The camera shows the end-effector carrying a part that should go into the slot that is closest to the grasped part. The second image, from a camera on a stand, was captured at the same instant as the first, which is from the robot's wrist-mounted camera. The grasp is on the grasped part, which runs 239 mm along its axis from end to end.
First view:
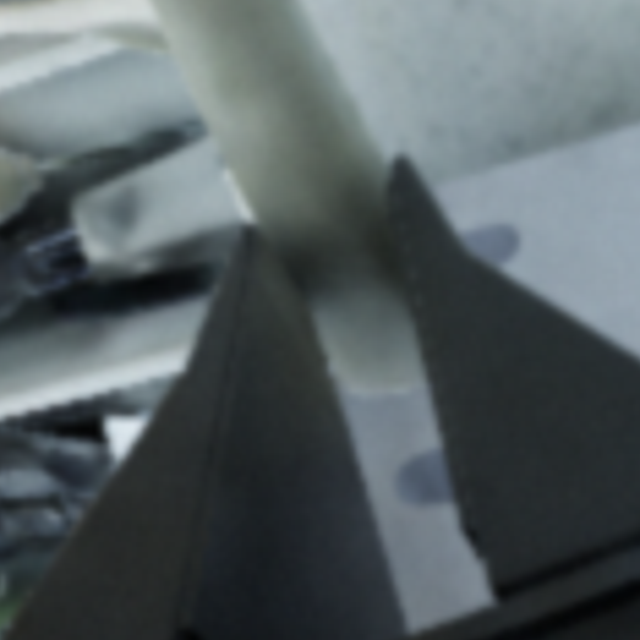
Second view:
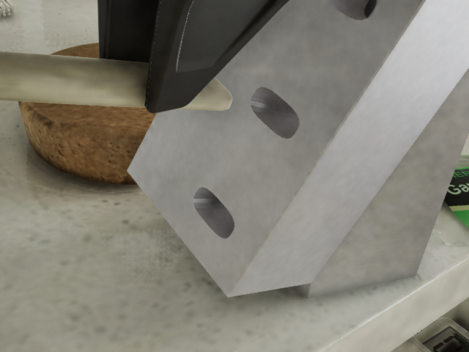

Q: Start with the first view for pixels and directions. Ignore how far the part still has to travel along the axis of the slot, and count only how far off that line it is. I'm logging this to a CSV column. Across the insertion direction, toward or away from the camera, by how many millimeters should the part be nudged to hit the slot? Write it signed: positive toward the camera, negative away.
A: -3.1

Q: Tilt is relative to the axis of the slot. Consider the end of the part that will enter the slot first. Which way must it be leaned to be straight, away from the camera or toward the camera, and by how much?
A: Away from the camera, 6.3°

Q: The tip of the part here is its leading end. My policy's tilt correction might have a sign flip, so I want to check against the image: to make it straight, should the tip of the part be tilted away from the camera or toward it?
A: The tip should be tilted away from the camera.

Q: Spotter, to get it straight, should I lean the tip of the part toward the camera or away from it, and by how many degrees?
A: Away from the camera, 6.3°
